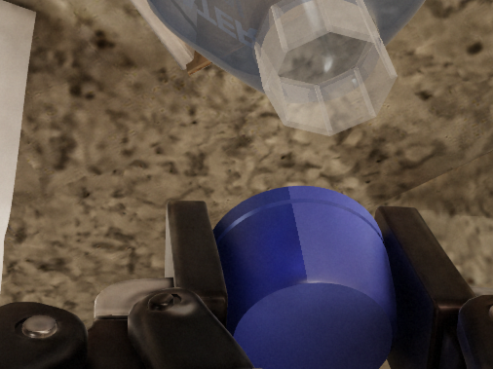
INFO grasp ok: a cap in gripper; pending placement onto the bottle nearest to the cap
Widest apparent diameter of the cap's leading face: 180 px
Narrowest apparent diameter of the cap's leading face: 138 px
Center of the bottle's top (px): (330, 82)
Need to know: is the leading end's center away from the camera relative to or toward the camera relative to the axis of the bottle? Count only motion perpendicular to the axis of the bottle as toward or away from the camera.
Away
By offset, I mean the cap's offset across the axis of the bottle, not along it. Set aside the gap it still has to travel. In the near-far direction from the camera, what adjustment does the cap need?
Move it nearer the camera.
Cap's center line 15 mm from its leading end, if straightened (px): (305, 319)
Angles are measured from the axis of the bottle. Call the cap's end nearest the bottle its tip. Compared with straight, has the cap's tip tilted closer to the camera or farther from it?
Farther from the camera.
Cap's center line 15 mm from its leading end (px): (305, 314)
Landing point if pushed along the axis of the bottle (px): (269, 141)
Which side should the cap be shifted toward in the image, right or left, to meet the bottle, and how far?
Right, 15 mm
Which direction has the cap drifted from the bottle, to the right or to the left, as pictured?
It has drifted to the left.
